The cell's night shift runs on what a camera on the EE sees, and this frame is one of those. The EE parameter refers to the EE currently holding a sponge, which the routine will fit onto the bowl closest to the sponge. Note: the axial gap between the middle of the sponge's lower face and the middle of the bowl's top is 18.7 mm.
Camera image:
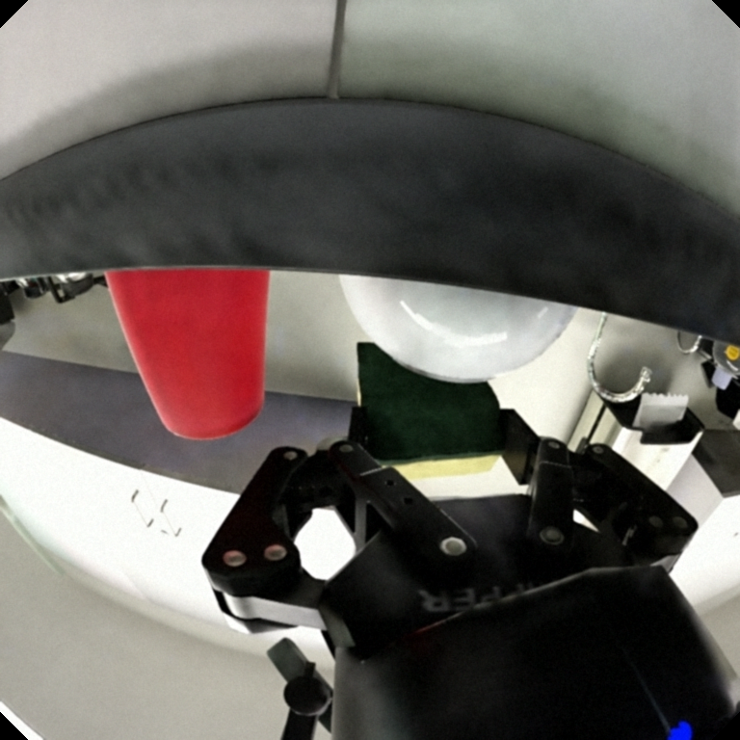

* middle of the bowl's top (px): [446, 350]
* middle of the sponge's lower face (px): [429, 389]
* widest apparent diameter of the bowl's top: 123 px
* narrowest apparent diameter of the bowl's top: 52 px
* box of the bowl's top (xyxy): [385, 326, 505, 382]
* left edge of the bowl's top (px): [385, 339]
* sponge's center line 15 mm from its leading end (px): [424, 407]
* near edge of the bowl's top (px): [441, 380]
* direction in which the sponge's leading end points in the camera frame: [0.04, -0.70, -0.71]
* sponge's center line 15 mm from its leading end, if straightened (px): [424, 412]
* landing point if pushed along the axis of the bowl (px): [435, 356]
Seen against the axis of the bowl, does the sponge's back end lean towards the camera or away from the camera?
away
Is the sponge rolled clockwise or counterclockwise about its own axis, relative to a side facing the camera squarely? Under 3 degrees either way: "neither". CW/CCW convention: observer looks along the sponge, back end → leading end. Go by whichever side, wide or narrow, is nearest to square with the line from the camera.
clockwise
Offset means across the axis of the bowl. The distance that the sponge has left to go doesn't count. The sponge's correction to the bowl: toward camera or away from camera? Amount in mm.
Away from camera, 10.0 mm.
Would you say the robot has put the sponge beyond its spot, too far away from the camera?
No
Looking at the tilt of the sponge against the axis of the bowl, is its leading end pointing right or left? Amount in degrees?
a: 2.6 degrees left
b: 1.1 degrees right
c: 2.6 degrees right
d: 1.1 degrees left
c
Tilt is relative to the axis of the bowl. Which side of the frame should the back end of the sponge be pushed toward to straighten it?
Right
